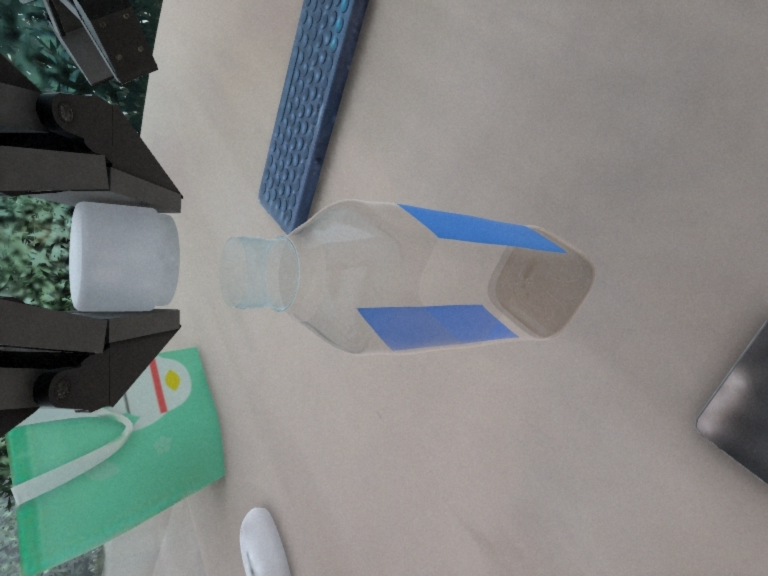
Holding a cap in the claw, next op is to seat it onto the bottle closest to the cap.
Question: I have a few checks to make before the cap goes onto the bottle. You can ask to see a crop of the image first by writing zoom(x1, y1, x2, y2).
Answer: zoom(0, 70, 310, 380)
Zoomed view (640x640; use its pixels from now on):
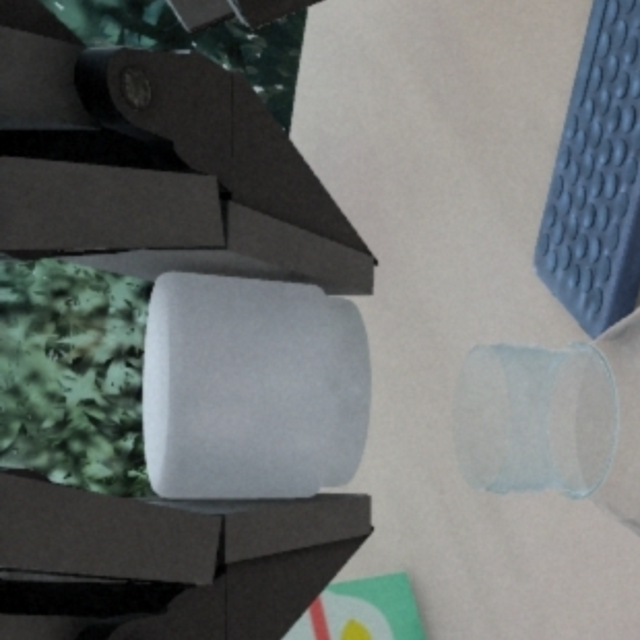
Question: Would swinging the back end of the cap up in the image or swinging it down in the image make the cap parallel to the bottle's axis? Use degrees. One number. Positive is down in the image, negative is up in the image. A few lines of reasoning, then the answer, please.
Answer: Leading end at (344, 392)
20 mm back along its center line: (193, 386)
If it were straight, that would be at (193, 386)
The difference has a component of 0.9 px up in the image
At about 7.08 px/mm, that's 0.9 / 7.08 = 0.1 mm
Its back end leans asin(0.1 / 20) = 0° that way
Answer: 0
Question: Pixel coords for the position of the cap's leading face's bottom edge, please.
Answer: (341, 486)
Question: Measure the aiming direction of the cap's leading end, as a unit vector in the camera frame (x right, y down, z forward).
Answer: [0.77, 0.01, 0.64]
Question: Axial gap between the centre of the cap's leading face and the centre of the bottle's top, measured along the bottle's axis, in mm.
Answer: 24.4 mm
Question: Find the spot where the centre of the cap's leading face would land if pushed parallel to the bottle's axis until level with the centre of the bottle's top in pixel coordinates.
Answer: (496, 399)
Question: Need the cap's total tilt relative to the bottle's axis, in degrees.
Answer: 0°
